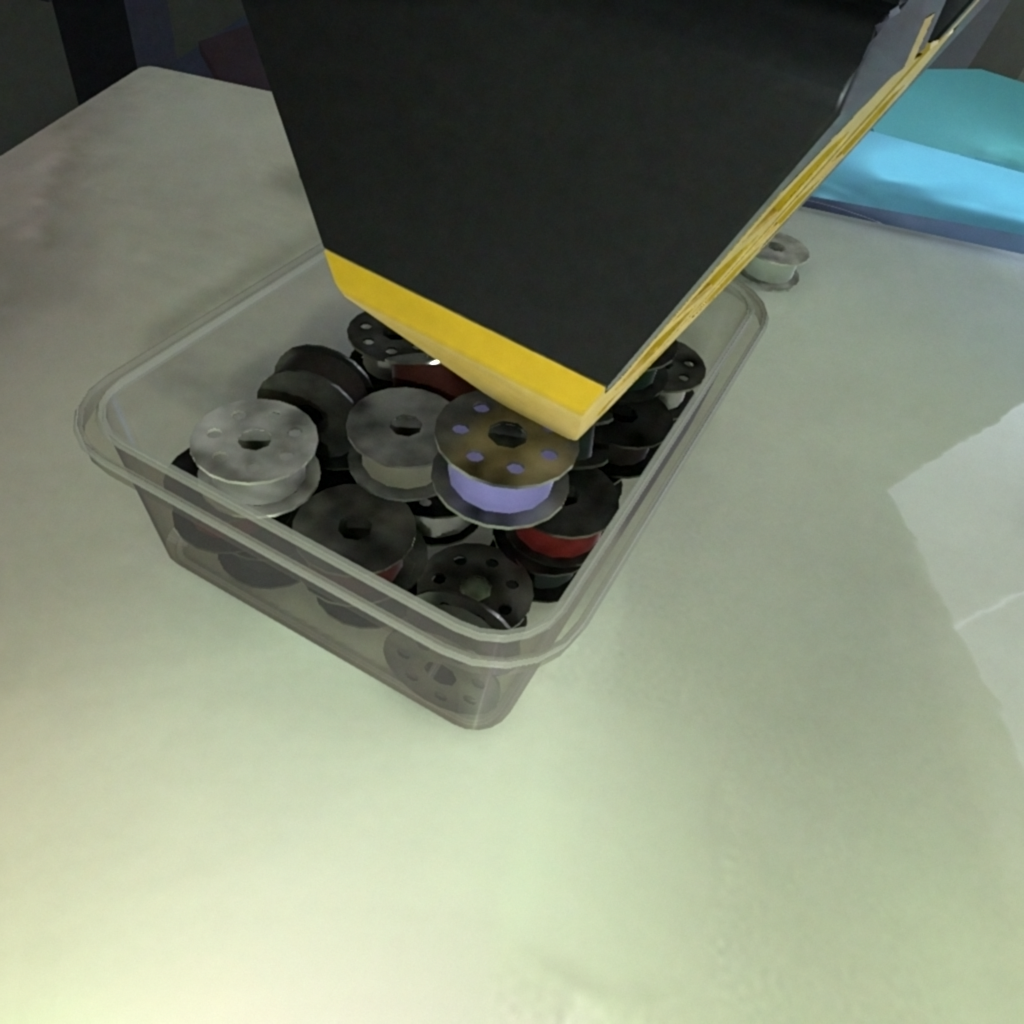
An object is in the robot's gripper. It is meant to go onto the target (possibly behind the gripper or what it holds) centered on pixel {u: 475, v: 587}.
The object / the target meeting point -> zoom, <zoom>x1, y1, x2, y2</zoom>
<zoom>360, 390, 680, 710</zoom>
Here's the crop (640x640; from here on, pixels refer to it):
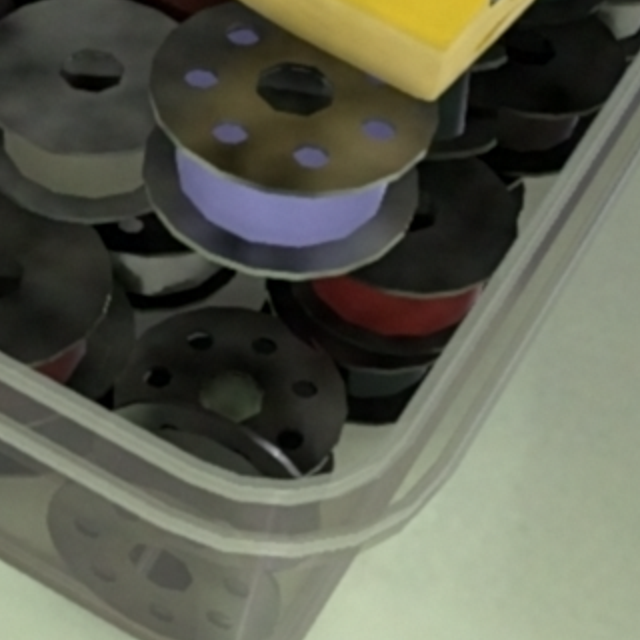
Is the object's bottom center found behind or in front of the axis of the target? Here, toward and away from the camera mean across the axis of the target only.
In front
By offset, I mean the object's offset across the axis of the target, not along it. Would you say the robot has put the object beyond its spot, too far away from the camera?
No
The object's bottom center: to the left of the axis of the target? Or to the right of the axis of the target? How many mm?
1.2 mm right
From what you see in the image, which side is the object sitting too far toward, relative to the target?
The right
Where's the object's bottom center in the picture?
(280, 175)
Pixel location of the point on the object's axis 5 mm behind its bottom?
(289, 127)
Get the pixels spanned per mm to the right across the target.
11.2
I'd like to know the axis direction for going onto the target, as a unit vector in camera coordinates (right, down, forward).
[-0.12, 0.67, 0.73]
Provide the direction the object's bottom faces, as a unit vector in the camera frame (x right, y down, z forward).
[-0.13, 0.68, 0.72]
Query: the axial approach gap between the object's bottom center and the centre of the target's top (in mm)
29.2
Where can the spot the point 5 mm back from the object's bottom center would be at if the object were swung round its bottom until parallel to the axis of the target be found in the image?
(288, 127)
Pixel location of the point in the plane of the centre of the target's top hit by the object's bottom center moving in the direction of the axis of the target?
(243, 406)
